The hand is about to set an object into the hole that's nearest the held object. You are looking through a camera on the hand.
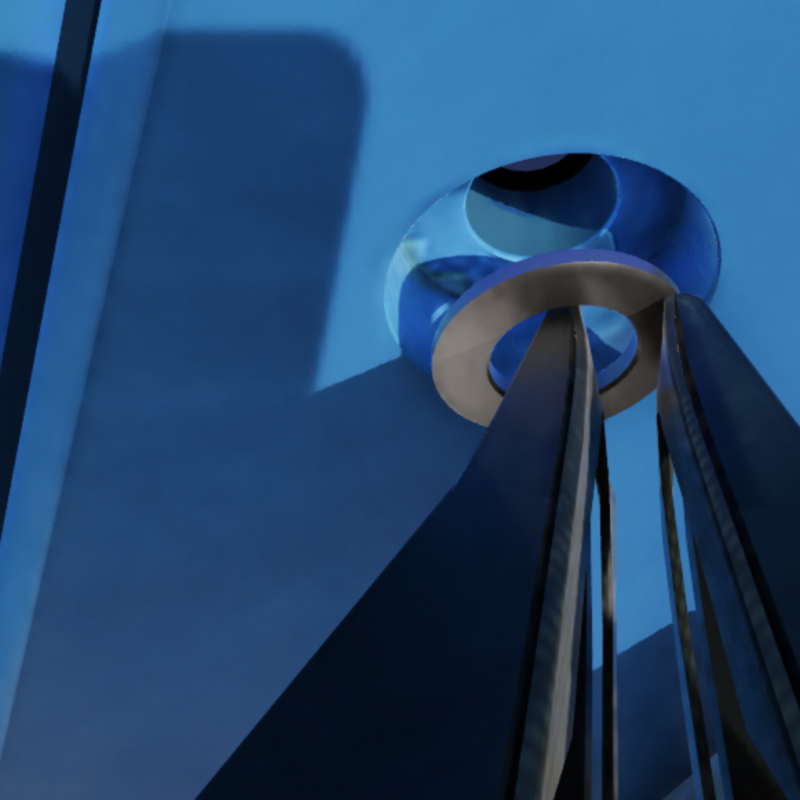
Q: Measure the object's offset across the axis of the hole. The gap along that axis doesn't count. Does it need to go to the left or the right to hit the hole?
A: right
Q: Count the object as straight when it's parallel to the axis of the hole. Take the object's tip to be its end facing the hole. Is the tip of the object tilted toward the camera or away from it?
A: toward
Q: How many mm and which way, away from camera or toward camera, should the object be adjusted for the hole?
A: 3.7 mm toward the camera.
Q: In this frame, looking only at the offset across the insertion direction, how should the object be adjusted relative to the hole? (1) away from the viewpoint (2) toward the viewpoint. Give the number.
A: 2
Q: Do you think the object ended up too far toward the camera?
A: No
